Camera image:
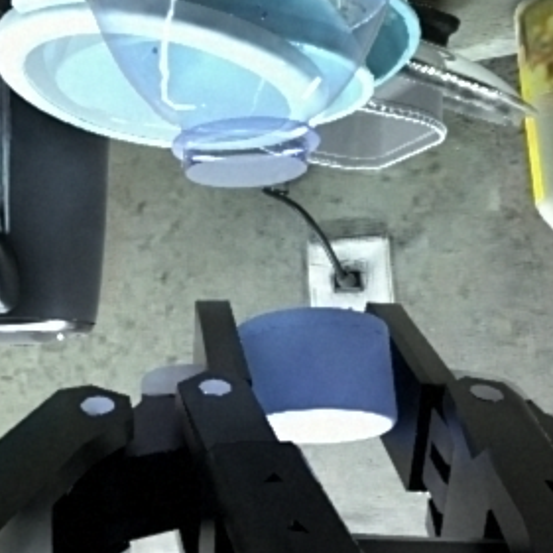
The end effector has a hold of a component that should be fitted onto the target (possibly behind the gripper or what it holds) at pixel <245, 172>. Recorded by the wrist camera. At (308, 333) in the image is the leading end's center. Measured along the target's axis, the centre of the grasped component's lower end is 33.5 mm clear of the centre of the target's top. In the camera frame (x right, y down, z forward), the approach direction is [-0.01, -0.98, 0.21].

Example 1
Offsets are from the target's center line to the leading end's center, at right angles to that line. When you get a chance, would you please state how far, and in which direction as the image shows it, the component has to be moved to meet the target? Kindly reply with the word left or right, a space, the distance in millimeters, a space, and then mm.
left 10.8 mm

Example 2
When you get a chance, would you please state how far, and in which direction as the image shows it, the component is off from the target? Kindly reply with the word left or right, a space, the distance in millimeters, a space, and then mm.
right 10.8 mm

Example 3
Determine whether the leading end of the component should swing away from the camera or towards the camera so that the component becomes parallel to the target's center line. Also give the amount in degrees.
Towards, 15 degrees

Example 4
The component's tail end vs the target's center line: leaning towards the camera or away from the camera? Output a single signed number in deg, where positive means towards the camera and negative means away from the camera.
15
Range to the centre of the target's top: 16.5 cm
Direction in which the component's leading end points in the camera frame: [0.02, -0.89, 0.45]
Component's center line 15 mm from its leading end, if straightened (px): (313, 411)
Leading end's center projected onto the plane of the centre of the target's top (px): (298, 170)
